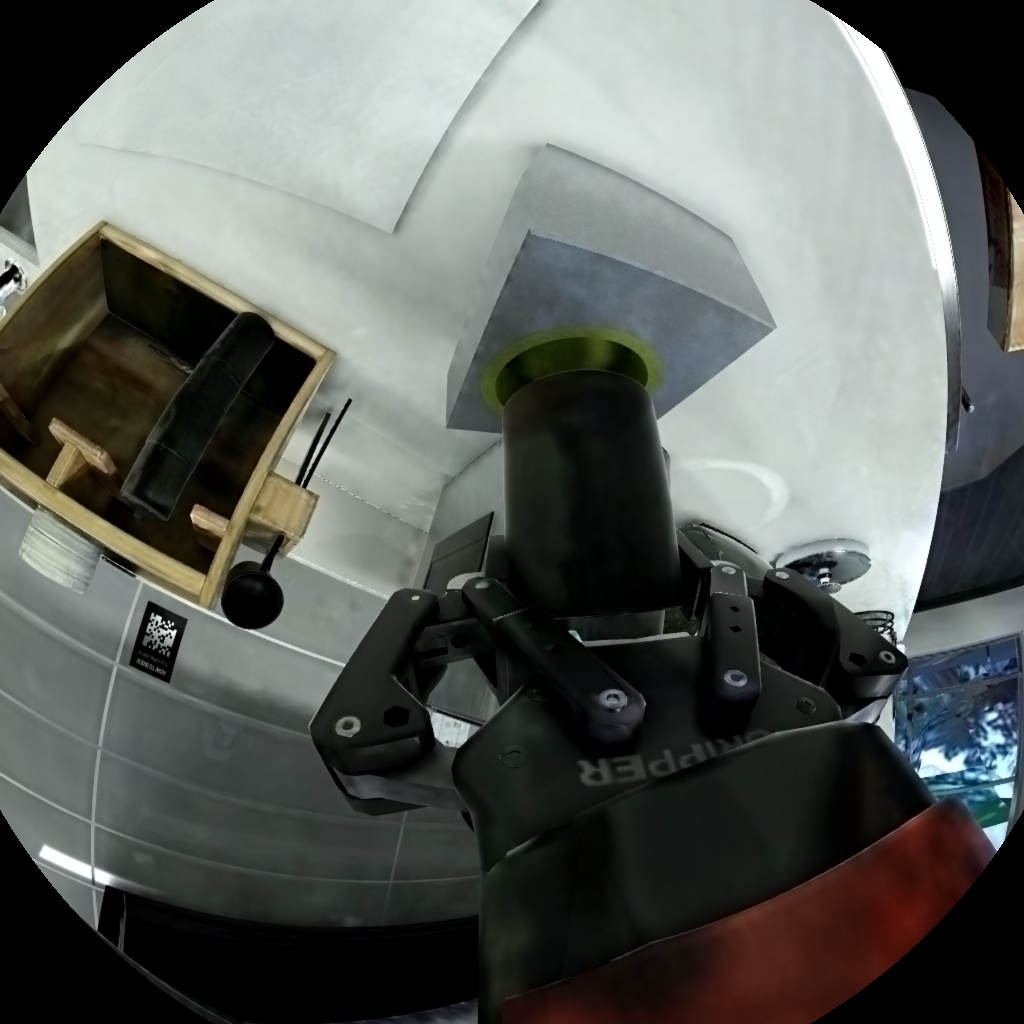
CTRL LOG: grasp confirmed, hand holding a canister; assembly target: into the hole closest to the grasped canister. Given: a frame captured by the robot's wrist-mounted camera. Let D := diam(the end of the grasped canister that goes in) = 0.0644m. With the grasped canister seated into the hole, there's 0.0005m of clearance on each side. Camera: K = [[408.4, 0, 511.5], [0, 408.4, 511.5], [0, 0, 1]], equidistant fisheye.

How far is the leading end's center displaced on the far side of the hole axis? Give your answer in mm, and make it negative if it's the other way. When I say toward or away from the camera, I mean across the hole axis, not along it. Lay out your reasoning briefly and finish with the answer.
Leading end at x=577, y=411, hole at x=572, y=386
Gap along the axis ≈ 9.4 mm
Pushed straight in, it lands at x=574, y=392
Its miss has a component of 6.0 px to the far side
Scale that way ≈ 1.24 px/mm
Offset = 6.0 / 1.24 = 4.8 mm
So: 4.8
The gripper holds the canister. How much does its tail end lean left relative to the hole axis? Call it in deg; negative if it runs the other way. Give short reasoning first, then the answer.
Leading end at x=577, y=411
50 mm back along its center line: x=589, y=526
If it were straight, that would be at x=590, y=527
The difference has a component of 1.0 px left
At about 2.63 px/mm, that's 1.0 / 2.63 = 0.4 mm
Its tail end leans asin(0.4 / 50) = 0° that way
So: 0
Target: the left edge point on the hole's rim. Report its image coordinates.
x=496, y=397
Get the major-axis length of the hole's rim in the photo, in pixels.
153 px
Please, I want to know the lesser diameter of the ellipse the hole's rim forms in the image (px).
84 px
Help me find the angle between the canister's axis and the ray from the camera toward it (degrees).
60 deg
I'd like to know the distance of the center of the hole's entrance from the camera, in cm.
17.5 cm
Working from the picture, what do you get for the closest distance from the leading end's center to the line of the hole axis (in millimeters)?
4.9 mm
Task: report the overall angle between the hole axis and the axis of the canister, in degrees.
1 deg
